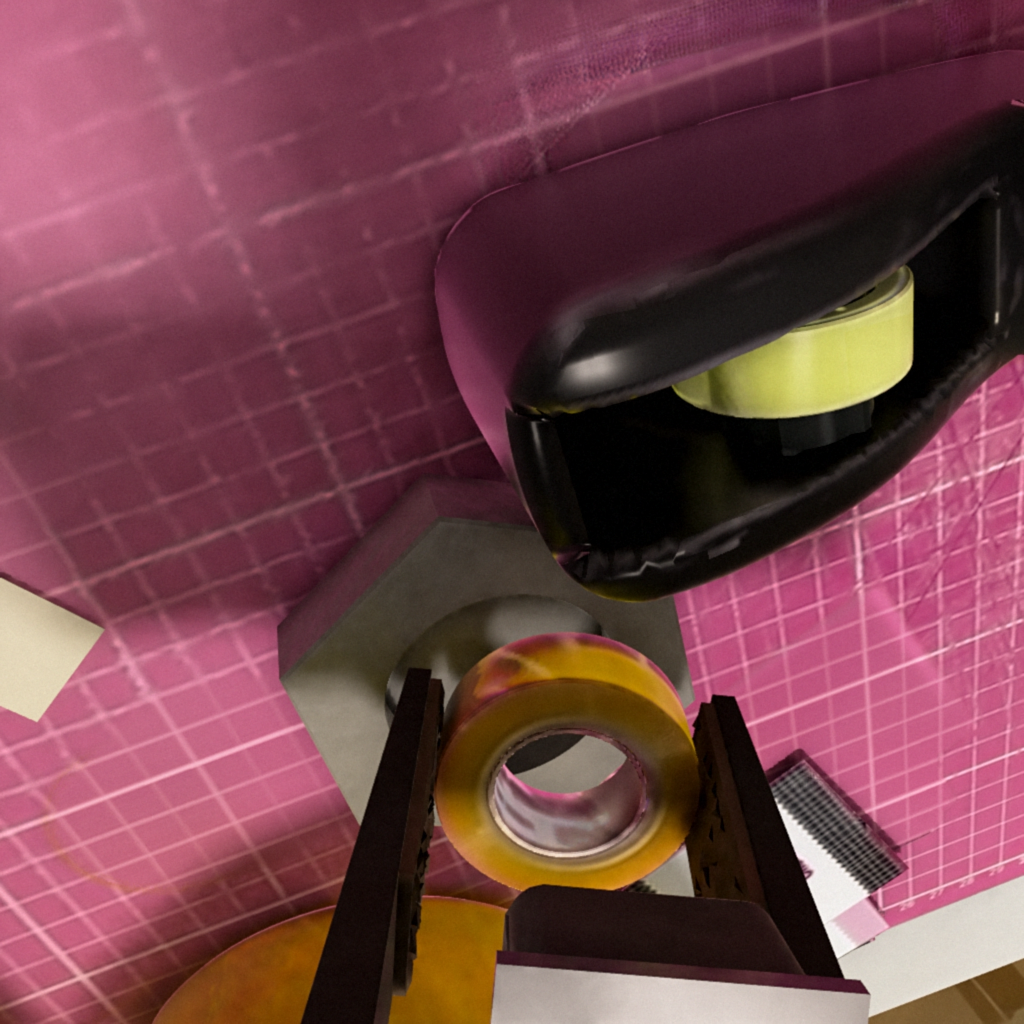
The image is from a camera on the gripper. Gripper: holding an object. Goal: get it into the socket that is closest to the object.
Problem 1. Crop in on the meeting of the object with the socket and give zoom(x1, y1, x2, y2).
zoom(310, 454, 880, 1024)
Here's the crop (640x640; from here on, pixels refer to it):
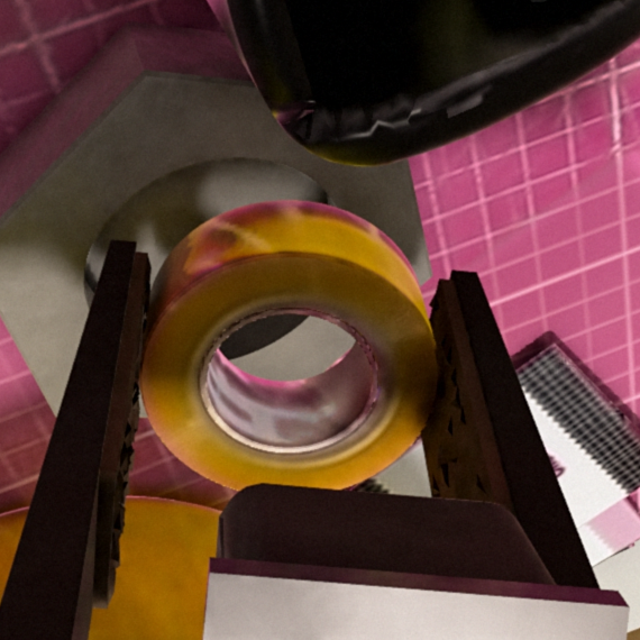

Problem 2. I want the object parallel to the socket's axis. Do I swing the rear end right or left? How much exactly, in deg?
right, 11°

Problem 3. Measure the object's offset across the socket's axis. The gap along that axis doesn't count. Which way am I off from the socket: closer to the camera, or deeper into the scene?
Closer to the camera.

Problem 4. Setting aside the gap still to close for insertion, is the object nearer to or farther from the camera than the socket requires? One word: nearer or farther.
nearer

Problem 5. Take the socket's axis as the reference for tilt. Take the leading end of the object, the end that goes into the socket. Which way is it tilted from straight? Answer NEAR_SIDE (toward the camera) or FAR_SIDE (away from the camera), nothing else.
FAR_SIDE

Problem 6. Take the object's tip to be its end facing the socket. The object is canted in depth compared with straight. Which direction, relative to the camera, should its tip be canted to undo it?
Toward the camera
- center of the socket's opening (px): [217, 267]
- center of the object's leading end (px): [285, 319]
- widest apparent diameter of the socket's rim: 268 px
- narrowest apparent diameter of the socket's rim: 197 px
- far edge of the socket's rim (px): [250, 353]
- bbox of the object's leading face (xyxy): [147, 199, 422, 427]
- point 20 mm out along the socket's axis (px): [245, 349]
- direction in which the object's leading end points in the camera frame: [0.01, -0.38, 0.92]
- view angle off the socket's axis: 43°
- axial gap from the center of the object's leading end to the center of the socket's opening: 18.1 mm
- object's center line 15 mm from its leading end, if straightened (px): [312, 388]
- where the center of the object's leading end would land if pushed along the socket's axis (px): [256, 247]
